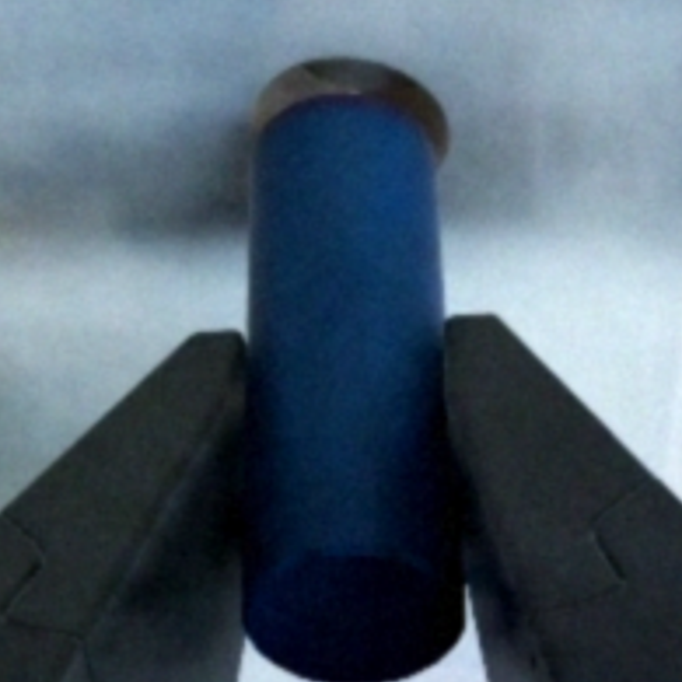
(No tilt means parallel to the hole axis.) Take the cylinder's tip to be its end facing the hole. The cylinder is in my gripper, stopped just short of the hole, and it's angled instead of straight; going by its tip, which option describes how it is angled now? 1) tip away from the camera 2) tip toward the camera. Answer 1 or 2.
1

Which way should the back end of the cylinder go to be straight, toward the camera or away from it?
Away from the camera, by 5°.

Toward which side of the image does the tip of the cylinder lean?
Left
